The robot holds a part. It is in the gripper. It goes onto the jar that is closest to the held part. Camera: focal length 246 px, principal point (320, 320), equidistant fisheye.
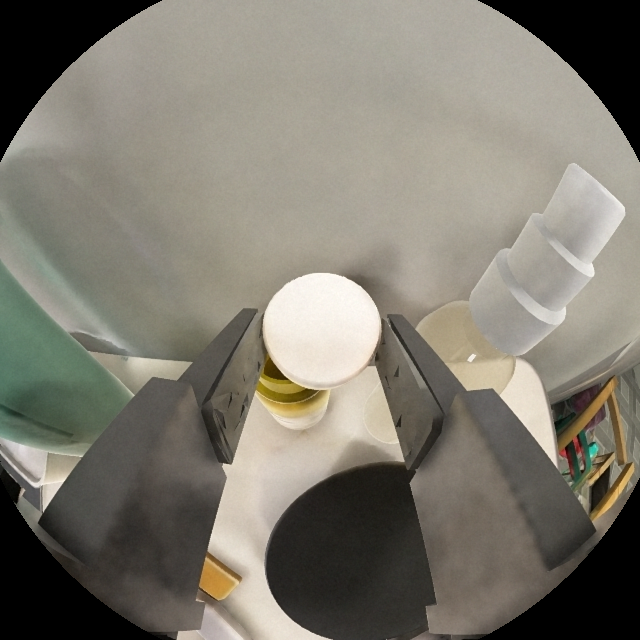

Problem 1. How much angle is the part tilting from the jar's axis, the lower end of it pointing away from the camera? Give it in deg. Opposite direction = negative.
14
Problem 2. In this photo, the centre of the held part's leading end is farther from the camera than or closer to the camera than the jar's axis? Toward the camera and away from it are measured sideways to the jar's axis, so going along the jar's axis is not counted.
closer
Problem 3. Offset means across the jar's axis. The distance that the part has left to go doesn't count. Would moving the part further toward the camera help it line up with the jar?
No
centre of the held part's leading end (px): (321, 338)
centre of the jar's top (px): (285, 347)
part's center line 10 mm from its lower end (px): (322, 328)
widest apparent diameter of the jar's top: 77 px
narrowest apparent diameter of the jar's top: 69 px
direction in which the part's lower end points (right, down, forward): [-0.02, 0.33, 0.94]
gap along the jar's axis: 7 mm
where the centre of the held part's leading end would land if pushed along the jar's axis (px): (320, 348)
